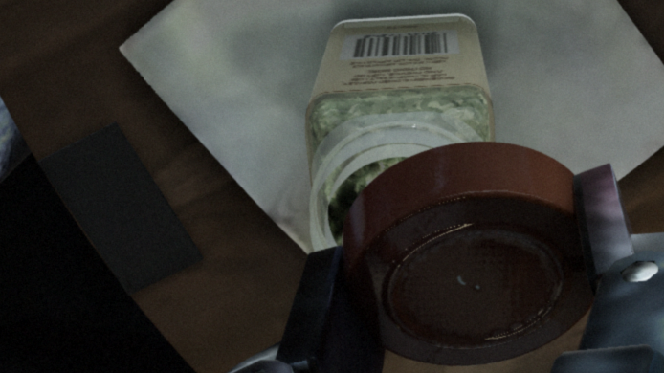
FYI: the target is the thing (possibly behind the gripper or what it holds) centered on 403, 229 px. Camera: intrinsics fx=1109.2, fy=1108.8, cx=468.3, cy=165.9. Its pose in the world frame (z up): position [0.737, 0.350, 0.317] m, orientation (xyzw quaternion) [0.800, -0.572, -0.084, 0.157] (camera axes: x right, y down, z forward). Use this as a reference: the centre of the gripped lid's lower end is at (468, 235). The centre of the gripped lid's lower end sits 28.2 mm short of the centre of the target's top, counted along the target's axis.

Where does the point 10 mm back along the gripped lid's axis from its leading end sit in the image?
(476, 277)
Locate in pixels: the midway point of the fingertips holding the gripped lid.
(477, 251)
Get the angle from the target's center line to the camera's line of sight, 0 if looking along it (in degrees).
23.6
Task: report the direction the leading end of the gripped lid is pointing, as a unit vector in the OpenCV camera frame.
[-0.13, -0.68, 0.73]
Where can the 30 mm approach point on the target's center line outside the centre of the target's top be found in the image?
(401, 297)
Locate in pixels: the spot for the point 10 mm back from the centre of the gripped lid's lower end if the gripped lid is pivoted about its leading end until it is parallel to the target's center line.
(471, 259)
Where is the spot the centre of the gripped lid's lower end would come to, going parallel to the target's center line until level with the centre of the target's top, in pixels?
(462, 178)
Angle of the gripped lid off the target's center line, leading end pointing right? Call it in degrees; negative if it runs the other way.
-4.5
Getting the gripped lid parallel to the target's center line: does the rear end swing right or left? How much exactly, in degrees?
4.5 deg left
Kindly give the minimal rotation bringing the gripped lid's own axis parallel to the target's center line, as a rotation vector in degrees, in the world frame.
[-12, 20, 0]
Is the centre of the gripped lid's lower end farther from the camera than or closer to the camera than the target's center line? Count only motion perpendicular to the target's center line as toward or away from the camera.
closer
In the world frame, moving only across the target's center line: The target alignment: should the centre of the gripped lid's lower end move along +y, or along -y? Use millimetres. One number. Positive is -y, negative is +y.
-8
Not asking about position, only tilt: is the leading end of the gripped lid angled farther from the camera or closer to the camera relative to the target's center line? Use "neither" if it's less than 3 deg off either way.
closer
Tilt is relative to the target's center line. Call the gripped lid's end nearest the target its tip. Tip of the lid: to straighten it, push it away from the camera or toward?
Away
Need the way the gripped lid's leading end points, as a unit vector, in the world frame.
[0.33, 0.21, -0.92]
